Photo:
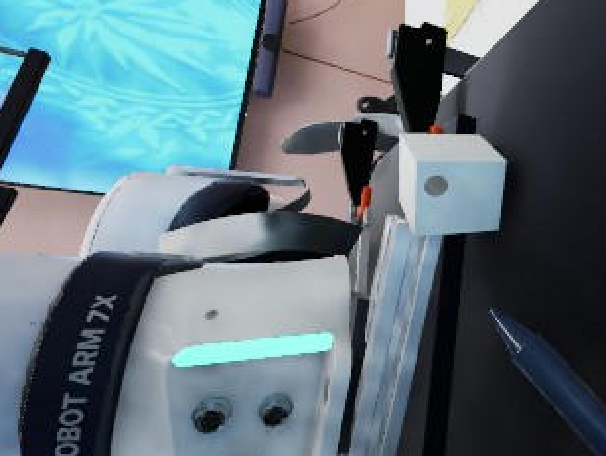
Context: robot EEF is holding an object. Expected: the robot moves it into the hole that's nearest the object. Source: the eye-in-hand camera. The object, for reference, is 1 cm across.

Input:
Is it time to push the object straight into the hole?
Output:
No. Tilt the object's back end 12 degrees to the left and 37 degrees toward the viewer, pivoting on its leading end. Move the object 0.005 m to the right and 0.002 m away from the viewer. Then slide it straight in.
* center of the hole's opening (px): (436, 186)
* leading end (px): (491, 309)
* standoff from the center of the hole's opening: 0.093 m
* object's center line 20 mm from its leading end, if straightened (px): (516, 356)
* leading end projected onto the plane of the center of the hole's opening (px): (424, 187)
